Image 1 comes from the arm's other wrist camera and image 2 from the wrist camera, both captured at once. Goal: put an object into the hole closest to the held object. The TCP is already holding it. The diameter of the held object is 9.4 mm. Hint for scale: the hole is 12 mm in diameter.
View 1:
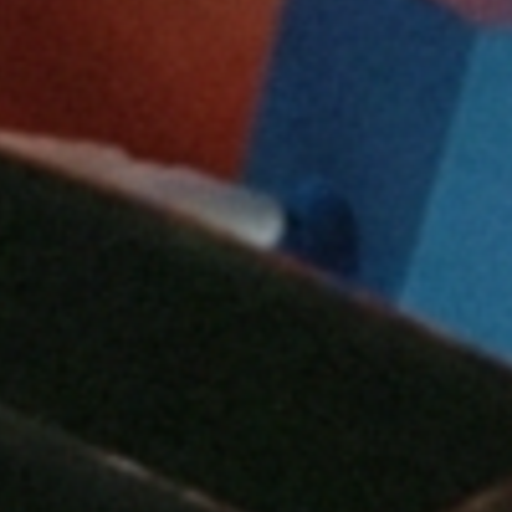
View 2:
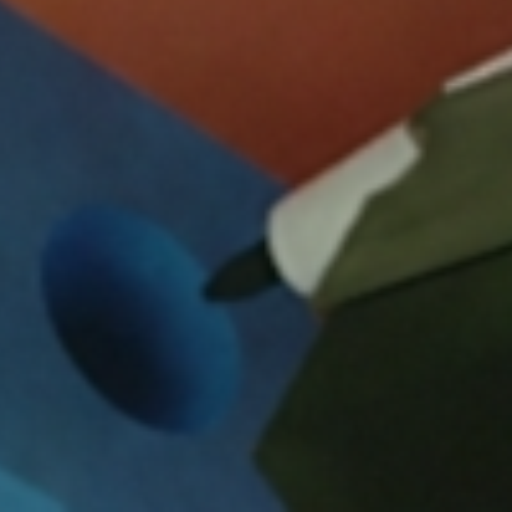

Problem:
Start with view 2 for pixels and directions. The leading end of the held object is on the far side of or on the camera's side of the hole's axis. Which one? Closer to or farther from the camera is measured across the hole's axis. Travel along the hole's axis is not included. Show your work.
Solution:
View 2: leading end at x=206, y=294, hole at x=142, y=317
View 1: leading end at x=301, y=223, hole at x=319, y=241
Let g be the gap along the axis, d the offset away from view 2's camera, and s the offset downward in view 2
s ≈ 1.1 mm
In view 2 it looks 2.7 mm out along the axis: 0.83 g + 0.55 d = 2.7
In view 1 it looks -1.9 mm across the axis (down is positive): -0.9 d - 0.44 s = -1.9
Solving: g = 2.2 mm, d = 1.6 mm
Final answer: far side
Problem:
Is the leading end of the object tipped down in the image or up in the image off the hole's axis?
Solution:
up
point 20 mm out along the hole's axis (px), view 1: x=141, y=261
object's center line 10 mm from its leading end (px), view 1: x=225, y=216
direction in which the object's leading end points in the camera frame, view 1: [0.71, 0.04, 0.70]
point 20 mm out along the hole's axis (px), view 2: x=454, y=55
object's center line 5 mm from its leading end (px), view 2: x=297, y=248
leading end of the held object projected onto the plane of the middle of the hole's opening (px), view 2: x=172, y=323
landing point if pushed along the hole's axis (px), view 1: x=319, y=221
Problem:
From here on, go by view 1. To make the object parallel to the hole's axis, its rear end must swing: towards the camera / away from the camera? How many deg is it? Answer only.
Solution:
away, 10 degrees
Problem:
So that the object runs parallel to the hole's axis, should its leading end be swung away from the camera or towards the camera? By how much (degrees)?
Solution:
towards, 10 degrees
